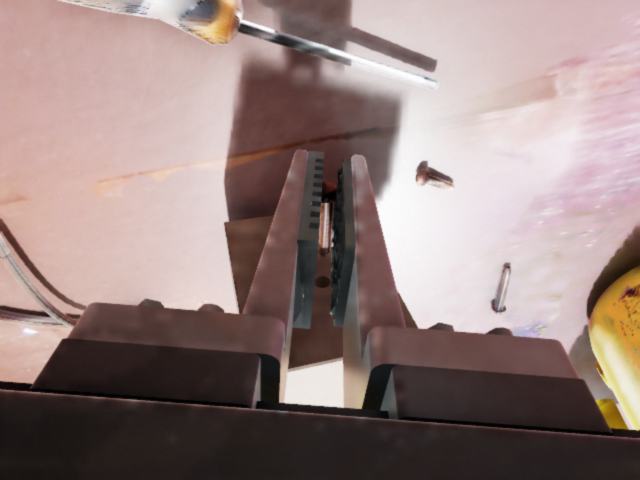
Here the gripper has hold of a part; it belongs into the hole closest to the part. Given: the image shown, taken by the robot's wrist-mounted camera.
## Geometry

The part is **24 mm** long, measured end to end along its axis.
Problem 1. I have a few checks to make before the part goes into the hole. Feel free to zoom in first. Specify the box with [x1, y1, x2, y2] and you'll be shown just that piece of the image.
[230, 190, 420, 380]
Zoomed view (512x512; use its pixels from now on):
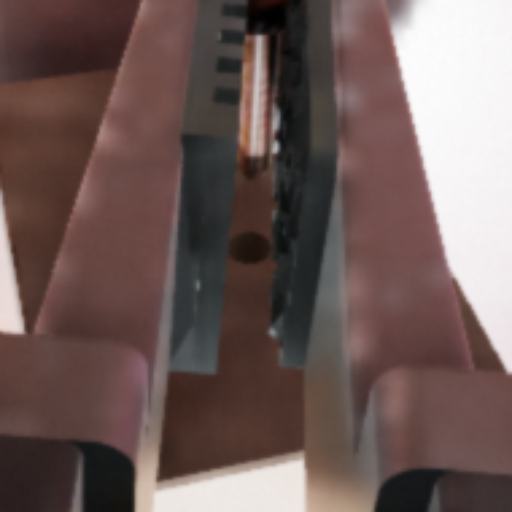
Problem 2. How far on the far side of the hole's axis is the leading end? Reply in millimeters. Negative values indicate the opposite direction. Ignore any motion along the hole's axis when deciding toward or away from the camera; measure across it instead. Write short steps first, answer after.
Leading end at (252, 174), hole at (249, 247)
Gap along the axis ≈ 13.3 mm
Pushed straight in, it lands at (248, 259)
Its miss has a component of 11.2 px closer to the camera
Scale that way ≈ 6.07 px/mm
Offset = 11.2 / 6.07 = 1.8 mm
Answer: -1.8
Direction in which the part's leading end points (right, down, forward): [-0.02, 0.76, 0.65]
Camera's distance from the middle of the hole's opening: 14.1 cm
